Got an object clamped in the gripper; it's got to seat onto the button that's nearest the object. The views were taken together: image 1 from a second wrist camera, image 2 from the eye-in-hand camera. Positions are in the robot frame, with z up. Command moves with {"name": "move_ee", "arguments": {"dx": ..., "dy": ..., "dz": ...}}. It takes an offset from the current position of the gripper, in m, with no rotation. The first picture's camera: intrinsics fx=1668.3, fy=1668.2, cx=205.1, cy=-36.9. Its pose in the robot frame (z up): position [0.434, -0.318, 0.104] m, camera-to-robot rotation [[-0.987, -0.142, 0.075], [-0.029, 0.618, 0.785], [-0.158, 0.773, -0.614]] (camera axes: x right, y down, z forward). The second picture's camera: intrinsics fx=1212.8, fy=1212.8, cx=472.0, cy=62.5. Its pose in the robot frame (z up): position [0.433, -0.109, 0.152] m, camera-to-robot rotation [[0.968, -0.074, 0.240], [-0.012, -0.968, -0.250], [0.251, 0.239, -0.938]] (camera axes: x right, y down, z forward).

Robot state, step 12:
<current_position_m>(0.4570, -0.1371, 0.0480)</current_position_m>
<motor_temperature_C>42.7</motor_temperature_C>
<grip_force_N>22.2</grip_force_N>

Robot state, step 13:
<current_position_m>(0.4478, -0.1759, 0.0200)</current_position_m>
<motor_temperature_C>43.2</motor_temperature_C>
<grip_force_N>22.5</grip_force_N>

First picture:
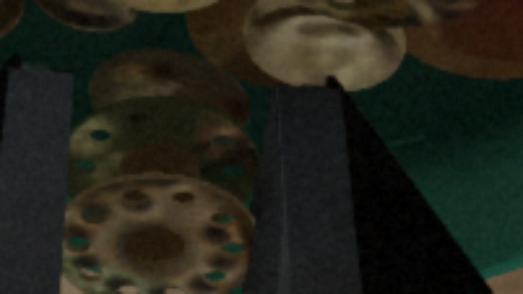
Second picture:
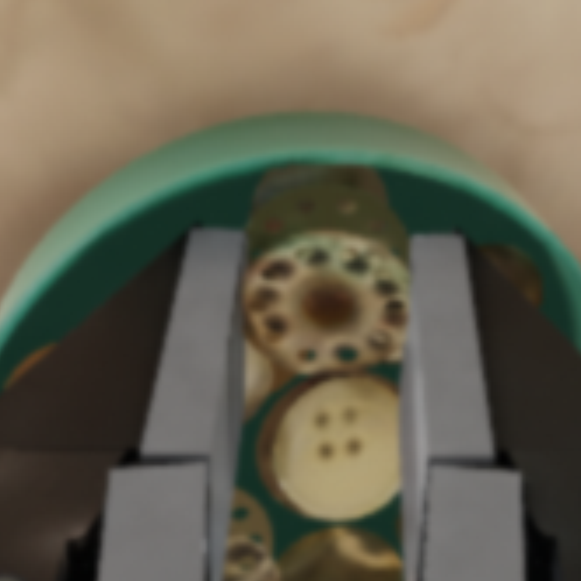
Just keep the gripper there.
{"name": "move_ee", "arguments": {"dx": 0.0000, "dy": 0.0000, "dz": 0.0000}}
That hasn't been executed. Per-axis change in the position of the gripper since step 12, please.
(-0.0092, -0.0388, -0.0280)
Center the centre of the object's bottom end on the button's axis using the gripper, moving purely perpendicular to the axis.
{"name": "move_ee", "arguments": {"dx": 0.0005, "dy": 0.0018, "dz": 0.0000}}
